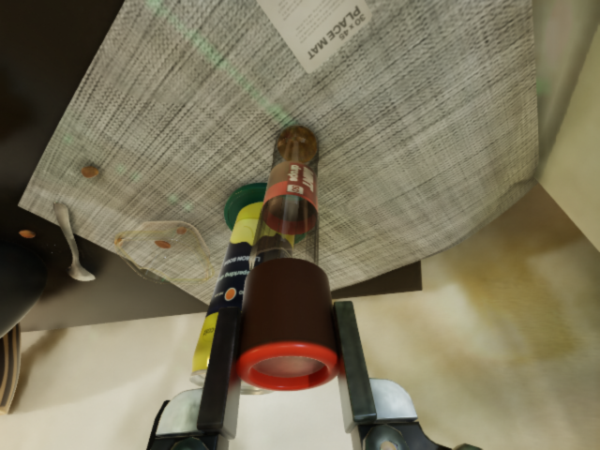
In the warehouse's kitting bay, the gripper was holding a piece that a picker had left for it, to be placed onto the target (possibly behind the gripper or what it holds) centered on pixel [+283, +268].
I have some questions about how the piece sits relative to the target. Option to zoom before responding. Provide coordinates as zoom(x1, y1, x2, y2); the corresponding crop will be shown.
zoom(190, 190, 420, 420)
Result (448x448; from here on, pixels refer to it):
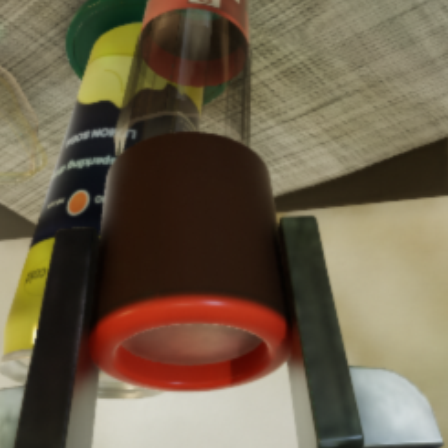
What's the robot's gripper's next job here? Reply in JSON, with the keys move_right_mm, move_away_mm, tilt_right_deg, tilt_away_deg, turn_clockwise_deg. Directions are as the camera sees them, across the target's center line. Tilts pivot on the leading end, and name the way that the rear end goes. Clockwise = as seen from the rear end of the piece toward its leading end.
{"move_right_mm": -2.9, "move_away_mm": -1.6, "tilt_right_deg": -5, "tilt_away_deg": 7, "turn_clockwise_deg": 0}
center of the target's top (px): (181, 153)
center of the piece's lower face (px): (189, 186)
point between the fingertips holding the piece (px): (187, 240)
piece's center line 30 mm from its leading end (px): (188, 315)
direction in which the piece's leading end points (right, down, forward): [-0.03, -0.65, 0.76]
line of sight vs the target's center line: 57 deg
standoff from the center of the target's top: 8 mm
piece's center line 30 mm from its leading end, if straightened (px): (174, 322)
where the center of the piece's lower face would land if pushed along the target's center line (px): (192, 158)
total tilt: 9 deg
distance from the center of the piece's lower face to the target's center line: 3 mm
